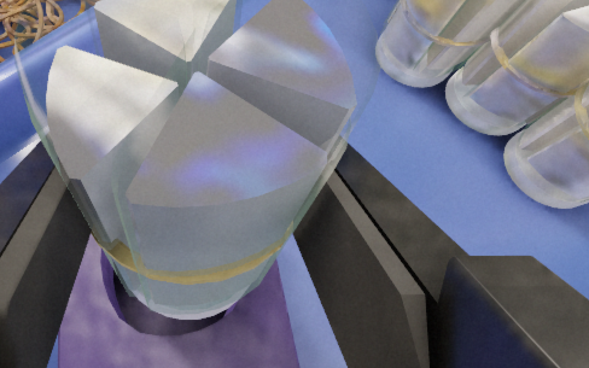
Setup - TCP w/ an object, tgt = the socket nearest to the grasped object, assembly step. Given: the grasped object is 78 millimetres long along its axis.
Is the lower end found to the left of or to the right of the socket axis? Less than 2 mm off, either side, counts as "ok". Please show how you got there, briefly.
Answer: Lower end at (188, 246), socket at (173, 255)
Gap along the axis ≈ 9.5 mm
Pushed straight in, it lands at (187, 254)
Its miss has a component of 14.0 px to the right
Scale that way ≈ 3.57 px/mm
Offset = 14.0 / 3.57 = 3.9 mm
Answer: Right

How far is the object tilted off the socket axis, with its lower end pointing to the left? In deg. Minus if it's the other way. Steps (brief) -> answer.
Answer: Lower end at (188, 246)
50 mm back along its center line: (190, 144)
If it were straight, that would be at (196, 176)
The difference has a component of 5.3 px to the left
At about 6.08 px/mm, that's 5.3 / 6.08 = 0.9 mm
Its rear end leans asin(0.9 / 50) = 1° that way, so its lower end points to the right
Answer: -1

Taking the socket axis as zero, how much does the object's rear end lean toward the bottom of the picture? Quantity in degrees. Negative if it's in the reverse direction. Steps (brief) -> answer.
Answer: Lower end at (188, 246)
50 mm back along its center line: (190, 144)
If it were straight, that would be at (196, 176)
The difference has a component of 32.5 px toward the top of the picture
At about 5.59 px/mm, that's 32.5 / 5.59 = 5.8 mm
Its rear end leans asin(5.8 / 50) = 7° that way, so its lower end points toward the bottom of the picture
Answer: -7
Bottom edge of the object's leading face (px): (188, 321)
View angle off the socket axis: 11°
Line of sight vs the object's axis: 19°
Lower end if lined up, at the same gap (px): (172, 248)
